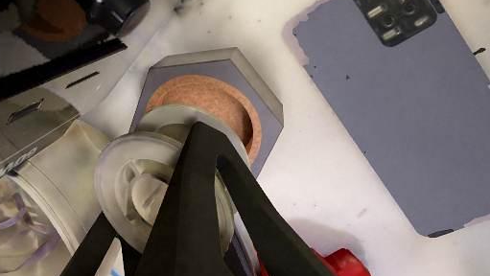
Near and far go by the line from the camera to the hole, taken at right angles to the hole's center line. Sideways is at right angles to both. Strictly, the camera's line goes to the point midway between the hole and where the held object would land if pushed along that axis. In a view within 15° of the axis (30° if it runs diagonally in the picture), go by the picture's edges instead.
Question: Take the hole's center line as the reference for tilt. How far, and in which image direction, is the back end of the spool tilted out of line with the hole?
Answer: 9° to the left
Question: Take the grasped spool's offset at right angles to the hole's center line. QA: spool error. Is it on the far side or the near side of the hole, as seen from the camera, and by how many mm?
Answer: Near side, 3.7 mm
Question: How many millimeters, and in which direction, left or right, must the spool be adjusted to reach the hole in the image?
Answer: 1.3 mm, left
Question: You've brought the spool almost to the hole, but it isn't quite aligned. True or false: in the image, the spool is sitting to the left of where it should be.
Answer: False
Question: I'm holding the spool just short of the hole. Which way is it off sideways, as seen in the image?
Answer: Right.
